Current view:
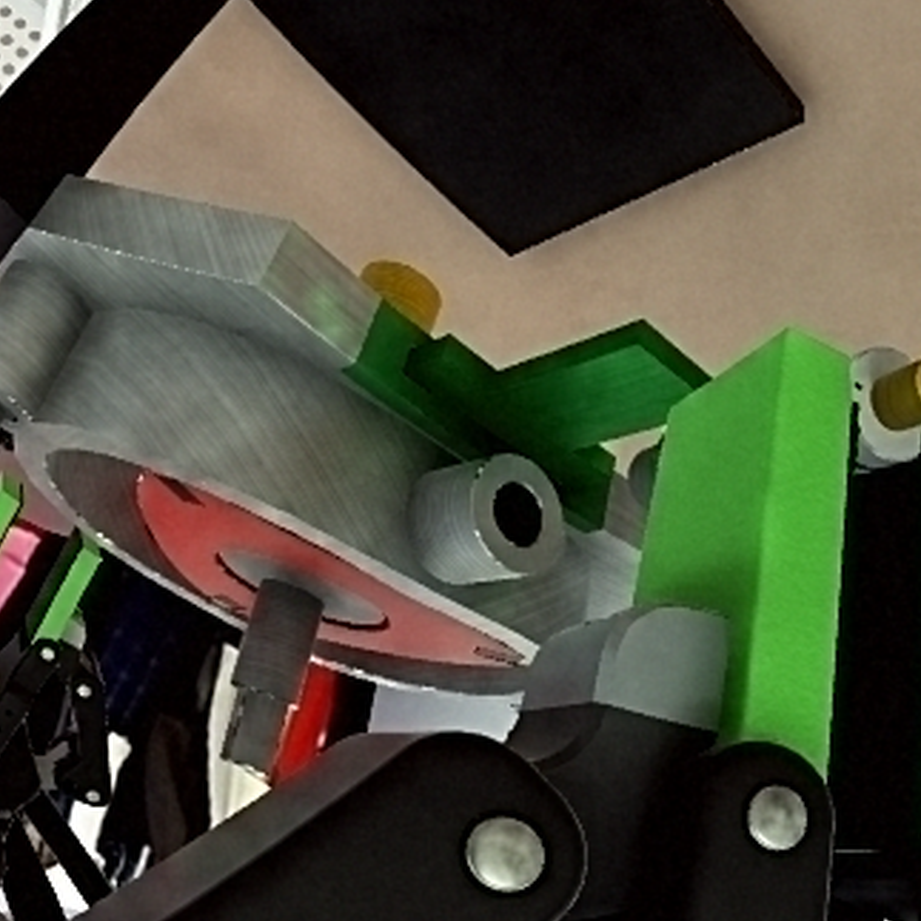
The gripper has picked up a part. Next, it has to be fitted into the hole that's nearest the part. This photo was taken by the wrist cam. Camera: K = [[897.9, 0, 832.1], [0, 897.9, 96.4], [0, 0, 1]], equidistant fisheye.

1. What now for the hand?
Tilt the part's rear end 25 degrees further from the camera, pivoting on its leading end. Shift the part 2.1 mm nearer to the camera. Then push it straight in.
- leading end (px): (658, 480)
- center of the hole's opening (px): (519, 513)
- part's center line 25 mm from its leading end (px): (752, 451)
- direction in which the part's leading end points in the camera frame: [-0.60, 0.47, 0.64]
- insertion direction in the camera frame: [-0.86, 0.41, 0.29]
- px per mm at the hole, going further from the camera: 4.4
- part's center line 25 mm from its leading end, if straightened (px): (808, 437)
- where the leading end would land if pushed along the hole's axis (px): (528, 512)
